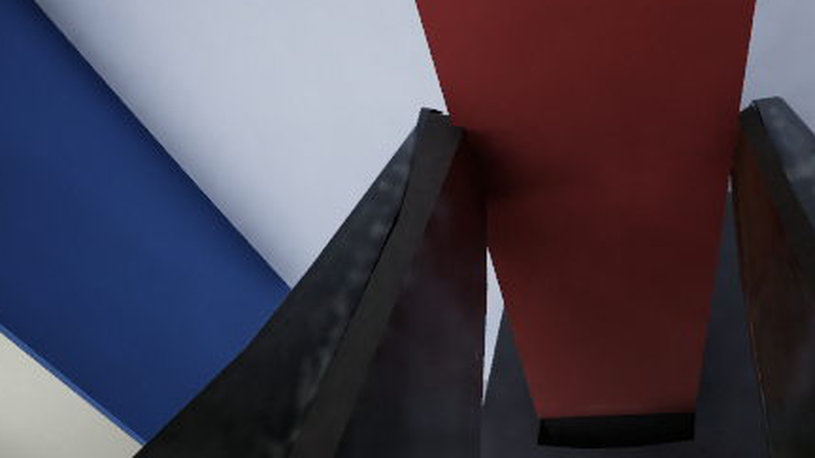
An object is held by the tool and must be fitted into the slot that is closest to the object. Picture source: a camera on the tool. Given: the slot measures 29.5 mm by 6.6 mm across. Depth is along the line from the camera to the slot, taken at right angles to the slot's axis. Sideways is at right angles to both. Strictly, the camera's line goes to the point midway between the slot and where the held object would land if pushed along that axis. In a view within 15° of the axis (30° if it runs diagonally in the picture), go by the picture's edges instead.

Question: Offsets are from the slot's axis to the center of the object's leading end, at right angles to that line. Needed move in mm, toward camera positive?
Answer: -1 mm

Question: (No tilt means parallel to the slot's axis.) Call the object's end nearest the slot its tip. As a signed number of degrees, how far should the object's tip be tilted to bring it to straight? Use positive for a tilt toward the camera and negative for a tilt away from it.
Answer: +17°

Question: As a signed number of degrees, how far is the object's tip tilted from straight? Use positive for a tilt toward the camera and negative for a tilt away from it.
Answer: -17°

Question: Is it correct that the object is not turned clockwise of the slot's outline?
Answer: Yes

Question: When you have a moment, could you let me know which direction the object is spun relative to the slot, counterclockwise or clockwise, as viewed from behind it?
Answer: Counterclockwise

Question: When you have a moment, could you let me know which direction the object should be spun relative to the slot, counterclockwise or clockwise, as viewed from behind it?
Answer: Clockwise

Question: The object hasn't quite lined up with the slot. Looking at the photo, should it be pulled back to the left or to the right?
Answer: It should be pulled back to the left.

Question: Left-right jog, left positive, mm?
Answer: 2 mm

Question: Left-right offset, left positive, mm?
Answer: -2 mm

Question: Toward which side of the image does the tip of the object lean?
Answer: Left

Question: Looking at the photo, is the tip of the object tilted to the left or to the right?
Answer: To the left.
